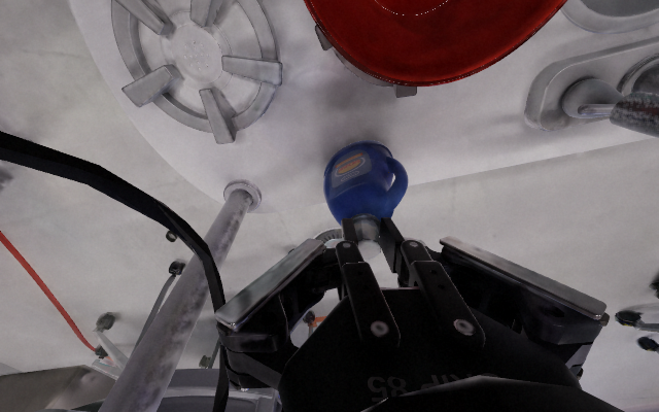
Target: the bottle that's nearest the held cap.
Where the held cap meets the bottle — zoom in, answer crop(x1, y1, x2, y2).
crop(320, 170, 430, 280)
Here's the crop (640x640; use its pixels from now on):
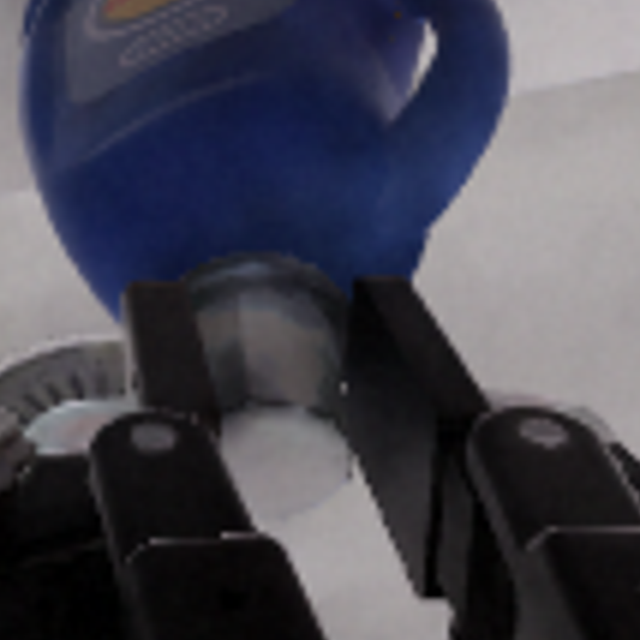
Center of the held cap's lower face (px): [251, 330]
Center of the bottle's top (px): [259, 296]
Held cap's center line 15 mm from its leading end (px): [261, 411]
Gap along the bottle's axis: 4 mm
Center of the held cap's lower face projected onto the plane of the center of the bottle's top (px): [247, 309]
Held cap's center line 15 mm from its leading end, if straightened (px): [264, 411]
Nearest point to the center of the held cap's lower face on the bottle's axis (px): [263, 317]
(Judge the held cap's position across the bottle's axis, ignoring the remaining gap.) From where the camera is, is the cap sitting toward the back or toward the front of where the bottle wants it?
back
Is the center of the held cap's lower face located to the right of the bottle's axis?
No
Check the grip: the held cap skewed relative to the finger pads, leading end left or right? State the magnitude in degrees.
3.6° right
